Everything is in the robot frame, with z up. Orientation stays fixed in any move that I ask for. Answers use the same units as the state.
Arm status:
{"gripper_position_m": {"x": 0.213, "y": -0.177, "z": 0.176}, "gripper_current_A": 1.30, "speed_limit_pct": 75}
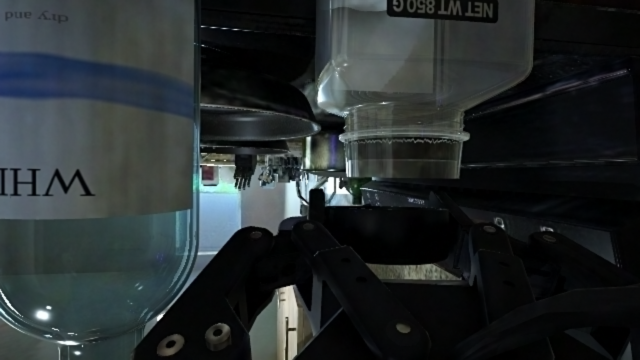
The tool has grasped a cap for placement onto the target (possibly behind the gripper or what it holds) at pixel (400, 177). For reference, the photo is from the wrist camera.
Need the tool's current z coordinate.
0.176
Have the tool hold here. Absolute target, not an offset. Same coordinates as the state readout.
{"x": 0.213, "y": -0.177, "z": 0.176}
